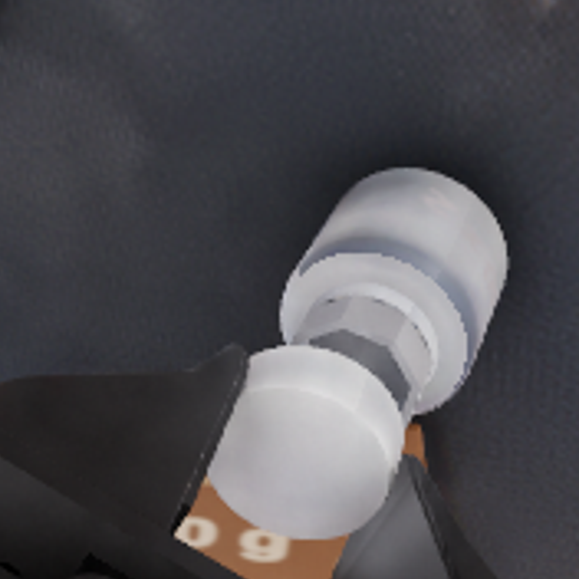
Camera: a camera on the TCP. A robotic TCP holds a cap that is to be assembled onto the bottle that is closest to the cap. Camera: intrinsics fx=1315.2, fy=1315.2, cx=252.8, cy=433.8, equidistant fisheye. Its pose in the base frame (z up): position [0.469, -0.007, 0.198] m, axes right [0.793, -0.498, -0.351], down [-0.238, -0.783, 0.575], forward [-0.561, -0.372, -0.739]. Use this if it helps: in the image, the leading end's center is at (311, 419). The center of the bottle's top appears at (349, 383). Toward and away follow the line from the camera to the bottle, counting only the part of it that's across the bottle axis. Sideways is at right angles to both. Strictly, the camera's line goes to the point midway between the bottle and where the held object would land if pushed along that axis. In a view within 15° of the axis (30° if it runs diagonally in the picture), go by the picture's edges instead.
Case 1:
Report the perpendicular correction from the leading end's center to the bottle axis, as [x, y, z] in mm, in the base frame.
[1.3, -1.8, 0.0]

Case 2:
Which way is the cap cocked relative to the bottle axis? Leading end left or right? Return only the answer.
left

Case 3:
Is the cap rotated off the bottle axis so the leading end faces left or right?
left

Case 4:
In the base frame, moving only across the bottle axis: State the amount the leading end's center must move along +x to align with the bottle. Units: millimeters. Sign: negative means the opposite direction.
+1.3

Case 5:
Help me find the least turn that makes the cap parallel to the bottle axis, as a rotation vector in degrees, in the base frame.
[-4, -5, 0]

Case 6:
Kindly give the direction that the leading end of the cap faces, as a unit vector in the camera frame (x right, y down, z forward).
[0.25, -0.60, 0.76]

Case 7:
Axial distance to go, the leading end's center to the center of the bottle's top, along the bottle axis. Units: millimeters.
11.6 mm

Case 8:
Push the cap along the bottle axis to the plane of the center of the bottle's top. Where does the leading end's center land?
(336, 375)
